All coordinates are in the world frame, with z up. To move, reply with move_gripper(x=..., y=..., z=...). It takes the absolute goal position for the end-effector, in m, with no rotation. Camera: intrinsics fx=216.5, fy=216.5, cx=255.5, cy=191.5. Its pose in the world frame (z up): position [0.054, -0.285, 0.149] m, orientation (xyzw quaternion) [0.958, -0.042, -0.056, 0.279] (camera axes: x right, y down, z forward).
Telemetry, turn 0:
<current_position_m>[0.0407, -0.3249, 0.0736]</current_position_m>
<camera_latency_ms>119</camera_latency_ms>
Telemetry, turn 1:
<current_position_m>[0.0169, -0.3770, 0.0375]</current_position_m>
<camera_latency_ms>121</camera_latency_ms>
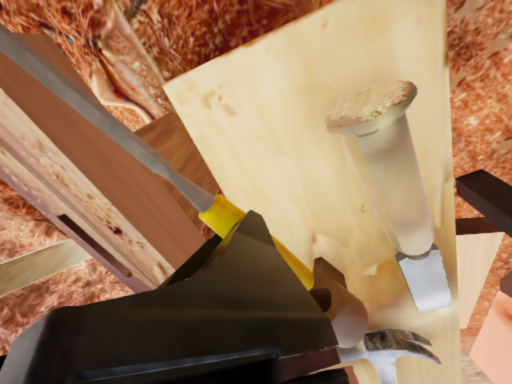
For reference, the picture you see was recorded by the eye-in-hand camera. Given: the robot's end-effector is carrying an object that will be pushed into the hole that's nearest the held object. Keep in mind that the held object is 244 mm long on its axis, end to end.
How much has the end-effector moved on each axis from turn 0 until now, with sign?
[-0.0238, -0.0521, -0.0361]
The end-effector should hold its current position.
move_gripper(x=0.0169, y=-0.3770, z=0.0375)
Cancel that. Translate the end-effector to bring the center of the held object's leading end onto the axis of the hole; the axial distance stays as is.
move_gripper(x=0.0181, y=-0.3759, z=0.0480)
